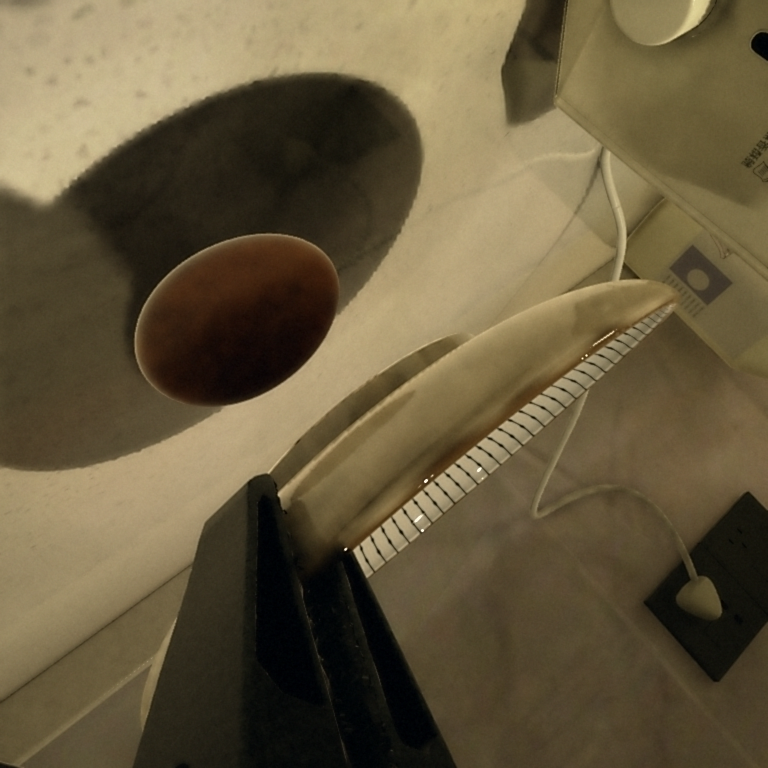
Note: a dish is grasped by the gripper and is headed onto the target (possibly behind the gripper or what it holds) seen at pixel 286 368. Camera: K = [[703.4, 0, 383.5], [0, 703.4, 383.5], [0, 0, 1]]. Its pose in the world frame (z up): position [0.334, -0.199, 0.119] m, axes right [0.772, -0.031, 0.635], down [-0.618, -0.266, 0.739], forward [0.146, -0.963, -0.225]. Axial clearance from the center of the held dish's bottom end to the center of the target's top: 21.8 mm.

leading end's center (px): (361, 429)
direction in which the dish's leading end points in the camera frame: [-0.63, -0.74, 0.22]
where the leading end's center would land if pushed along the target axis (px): (316, 375)
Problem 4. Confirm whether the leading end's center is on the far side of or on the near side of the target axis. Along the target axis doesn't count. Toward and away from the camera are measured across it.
far side
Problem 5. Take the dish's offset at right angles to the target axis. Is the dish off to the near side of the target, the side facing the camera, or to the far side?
far
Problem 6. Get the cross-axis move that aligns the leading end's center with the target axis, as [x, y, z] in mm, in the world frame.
[-7.0, 22.3, 0.0]
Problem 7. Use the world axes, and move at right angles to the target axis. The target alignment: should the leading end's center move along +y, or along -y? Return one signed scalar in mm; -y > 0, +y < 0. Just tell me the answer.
-22
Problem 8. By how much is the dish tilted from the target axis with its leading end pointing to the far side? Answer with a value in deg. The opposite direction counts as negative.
0
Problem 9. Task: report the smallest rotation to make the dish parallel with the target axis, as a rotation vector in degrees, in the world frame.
[0, 0, 0]
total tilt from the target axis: 0 degrees
